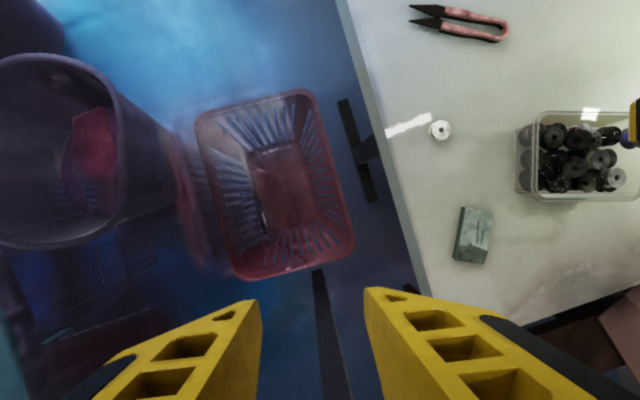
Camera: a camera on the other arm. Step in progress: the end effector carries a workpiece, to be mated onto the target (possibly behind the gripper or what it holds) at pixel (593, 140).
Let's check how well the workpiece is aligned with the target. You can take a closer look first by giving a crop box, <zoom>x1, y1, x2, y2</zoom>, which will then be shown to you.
<zoom>540, 110, 640, 210</zoom>
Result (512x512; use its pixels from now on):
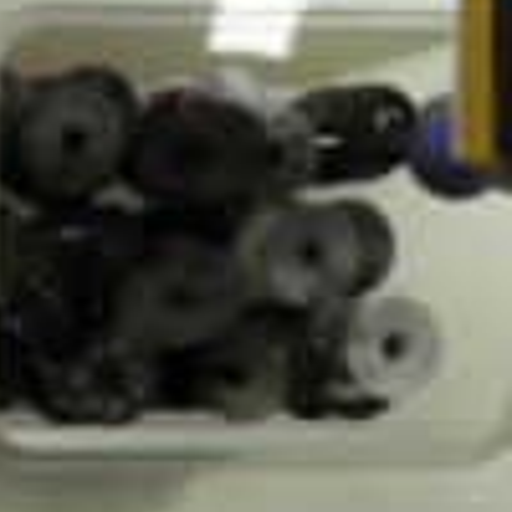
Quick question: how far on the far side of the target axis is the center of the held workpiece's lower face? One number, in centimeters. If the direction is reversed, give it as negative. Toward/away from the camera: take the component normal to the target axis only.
+0.3
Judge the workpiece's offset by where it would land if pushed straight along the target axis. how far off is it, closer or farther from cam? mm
farther, 3 mm
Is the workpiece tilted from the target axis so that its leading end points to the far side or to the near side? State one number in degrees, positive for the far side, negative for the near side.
+4
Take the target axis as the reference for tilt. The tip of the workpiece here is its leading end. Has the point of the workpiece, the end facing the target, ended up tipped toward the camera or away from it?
Away from it
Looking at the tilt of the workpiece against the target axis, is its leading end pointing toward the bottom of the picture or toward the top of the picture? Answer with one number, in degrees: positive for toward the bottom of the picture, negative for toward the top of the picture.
+1
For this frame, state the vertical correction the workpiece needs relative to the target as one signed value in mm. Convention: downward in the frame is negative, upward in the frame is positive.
+4 mm
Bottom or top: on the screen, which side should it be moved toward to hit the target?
top
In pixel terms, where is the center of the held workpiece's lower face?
(458, 145)
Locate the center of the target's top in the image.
(273, 154)
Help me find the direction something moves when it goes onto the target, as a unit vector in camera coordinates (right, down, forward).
[-0.06, -0.03, 1.00]
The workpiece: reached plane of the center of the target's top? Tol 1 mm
No
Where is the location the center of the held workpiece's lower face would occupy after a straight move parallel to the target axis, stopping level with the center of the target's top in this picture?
(289, 172)
